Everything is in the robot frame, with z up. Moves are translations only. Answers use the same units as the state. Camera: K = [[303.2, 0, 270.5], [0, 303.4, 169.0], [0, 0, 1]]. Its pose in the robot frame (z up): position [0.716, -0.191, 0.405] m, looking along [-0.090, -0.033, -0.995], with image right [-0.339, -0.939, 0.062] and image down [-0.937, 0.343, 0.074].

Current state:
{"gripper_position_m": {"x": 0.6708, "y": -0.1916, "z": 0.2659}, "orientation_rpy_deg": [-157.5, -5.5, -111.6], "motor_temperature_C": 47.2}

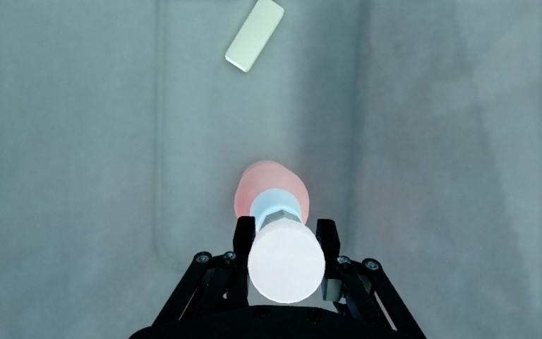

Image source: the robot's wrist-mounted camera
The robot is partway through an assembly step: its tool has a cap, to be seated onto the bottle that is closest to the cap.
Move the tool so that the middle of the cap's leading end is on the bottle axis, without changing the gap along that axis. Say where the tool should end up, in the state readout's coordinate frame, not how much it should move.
{"x": 0.6698, "y": -0.1929, "z": 0.2659}

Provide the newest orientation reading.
[-157.5, -5.5, -111.6]
